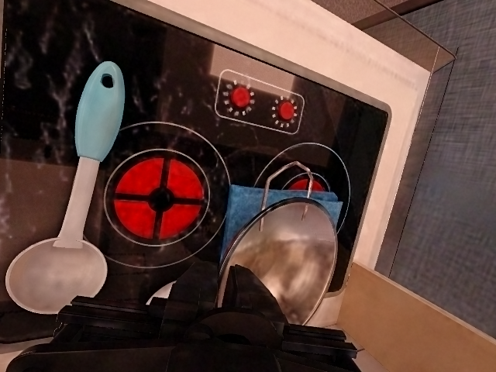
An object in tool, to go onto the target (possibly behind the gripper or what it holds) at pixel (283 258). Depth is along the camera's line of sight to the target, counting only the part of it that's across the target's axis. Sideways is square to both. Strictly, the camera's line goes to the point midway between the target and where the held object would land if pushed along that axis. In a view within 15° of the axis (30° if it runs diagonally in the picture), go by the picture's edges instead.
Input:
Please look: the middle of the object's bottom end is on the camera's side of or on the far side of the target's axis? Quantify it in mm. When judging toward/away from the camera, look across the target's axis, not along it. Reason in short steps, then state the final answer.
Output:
Leading end at (257, 257), target at (283, 258)
Gap along the axis ≈ 12.3 mm
Pushed straight on, it lands at (249, 249)
Its miss has a component of 31.4 px towards the camera
Scale that way ≈ 0.99 px/mm
Offset = 31.4 / 0.99 = 31.7 mm
Answer: 31.7 mm to the camera's side
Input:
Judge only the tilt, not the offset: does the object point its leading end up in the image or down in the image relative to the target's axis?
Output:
down
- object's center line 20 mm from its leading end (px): (277, 271)
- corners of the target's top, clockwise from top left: (233, 186), (345, 195), (318, 309), (208, 333)
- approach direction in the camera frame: [-0.46, -0.22, 0.86]
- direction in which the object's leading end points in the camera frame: [-0.58, -0.20, 0.79]
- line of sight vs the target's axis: 46°
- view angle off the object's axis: 47°
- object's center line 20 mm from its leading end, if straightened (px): (273, 272)
